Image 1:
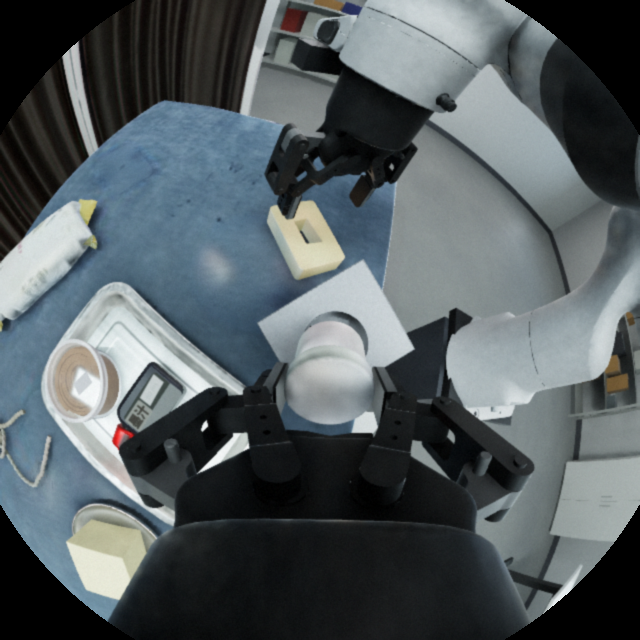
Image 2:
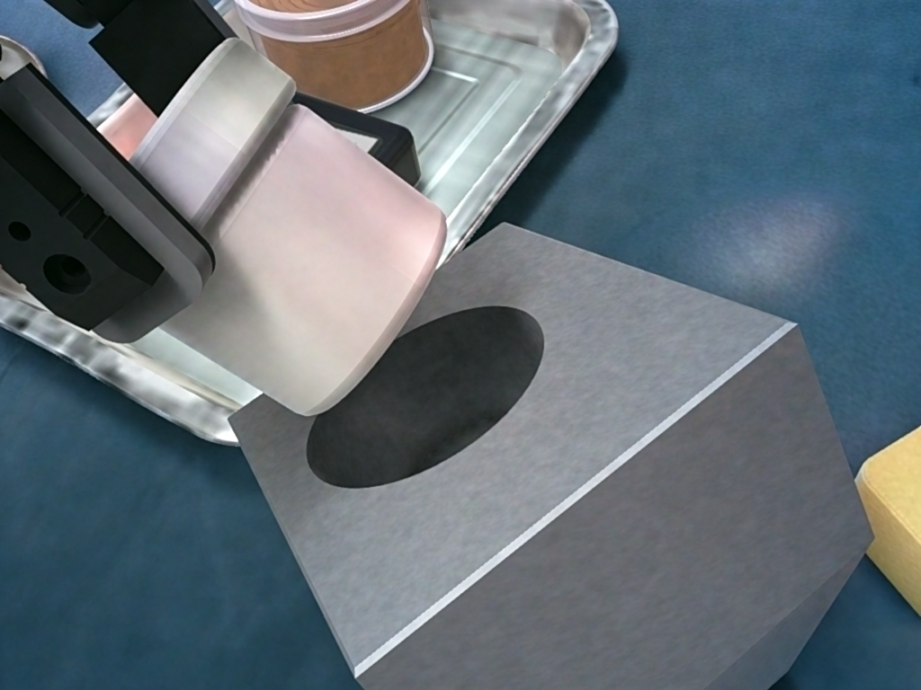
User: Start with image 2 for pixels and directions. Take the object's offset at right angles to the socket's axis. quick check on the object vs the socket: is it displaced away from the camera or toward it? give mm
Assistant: away from the camera, 3.0 mm
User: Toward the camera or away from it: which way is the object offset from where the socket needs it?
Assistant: Away
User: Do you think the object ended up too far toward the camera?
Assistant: No
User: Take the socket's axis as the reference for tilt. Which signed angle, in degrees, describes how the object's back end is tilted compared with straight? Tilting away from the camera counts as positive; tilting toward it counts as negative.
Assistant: +9°
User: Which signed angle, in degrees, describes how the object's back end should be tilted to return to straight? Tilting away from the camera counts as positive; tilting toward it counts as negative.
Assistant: -9°
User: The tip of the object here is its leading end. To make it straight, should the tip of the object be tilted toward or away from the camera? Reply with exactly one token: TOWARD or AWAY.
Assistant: AWAY
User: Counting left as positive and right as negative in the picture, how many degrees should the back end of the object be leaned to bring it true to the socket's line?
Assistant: -22°
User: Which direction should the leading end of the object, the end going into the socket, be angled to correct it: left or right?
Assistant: left
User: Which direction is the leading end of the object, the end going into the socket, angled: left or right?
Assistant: right
